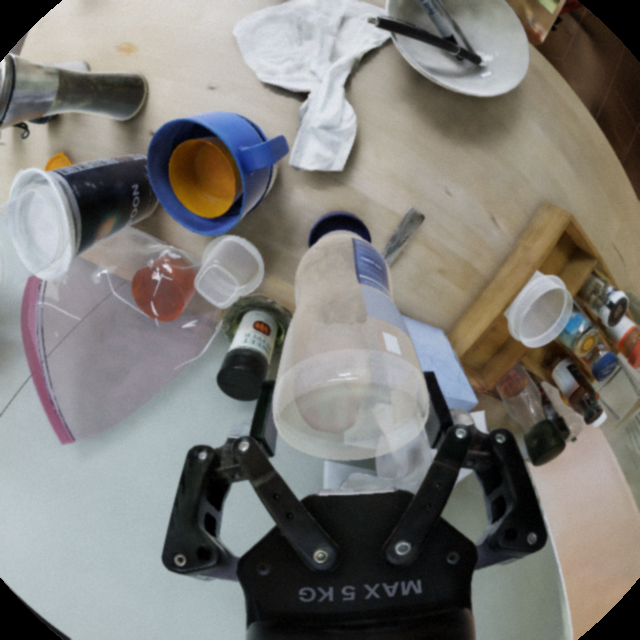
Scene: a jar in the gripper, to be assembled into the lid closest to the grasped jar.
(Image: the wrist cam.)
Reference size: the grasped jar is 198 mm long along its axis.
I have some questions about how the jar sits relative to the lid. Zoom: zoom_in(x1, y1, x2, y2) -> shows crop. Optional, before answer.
zoom_in(210, 190, 520, 500)
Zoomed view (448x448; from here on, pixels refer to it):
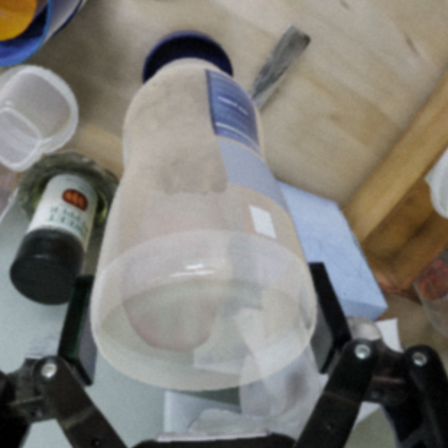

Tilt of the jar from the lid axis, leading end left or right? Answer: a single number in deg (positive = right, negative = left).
0.5

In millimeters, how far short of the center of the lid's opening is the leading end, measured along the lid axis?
Unclear at this size: about 4 to 34 mm. A closer look would help.

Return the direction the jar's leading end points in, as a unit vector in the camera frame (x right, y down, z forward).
[0.03, -0.61, 0.79]

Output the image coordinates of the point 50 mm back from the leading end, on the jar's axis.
(192, 132)

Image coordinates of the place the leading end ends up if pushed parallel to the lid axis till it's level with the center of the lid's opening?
(189, 94)

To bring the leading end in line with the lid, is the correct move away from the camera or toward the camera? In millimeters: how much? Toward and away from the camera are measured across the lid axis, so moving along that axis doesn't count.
toward, 12.3 mm

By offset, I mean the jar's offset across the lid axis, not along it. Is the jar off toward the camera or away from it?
away

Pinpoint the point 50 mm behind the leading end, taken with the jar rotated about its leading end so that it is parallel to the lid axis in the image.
(192, 127)

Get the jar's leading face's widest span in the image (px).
85 px

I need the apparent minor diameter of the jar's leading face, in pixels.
76 px

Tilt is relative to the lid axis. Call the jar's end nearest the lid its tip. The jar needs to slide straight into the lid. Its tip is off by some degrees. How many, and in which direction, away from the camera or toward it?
4.1 degrees, toward the camera.

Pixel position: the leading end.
(189, 97)

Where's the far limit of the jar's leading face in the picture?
(193, 134)
